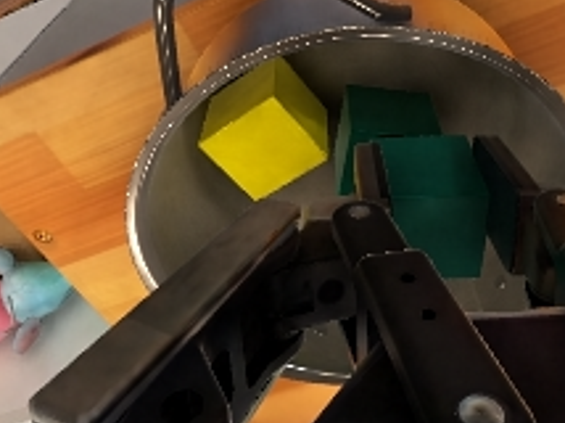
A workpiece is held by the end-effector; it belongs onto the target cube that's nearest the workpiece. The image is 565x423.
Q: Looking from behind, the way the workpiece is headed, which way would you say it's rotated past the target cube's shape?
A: Counterclockwise.
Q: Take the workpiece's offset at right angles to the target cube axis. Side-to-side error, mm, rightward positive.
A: 7 mm
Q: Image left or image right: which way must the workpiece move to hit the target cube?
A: Image left
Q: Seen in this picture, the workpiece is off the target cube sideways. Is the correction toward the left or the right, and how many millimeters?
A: Toward the left, 7 mm
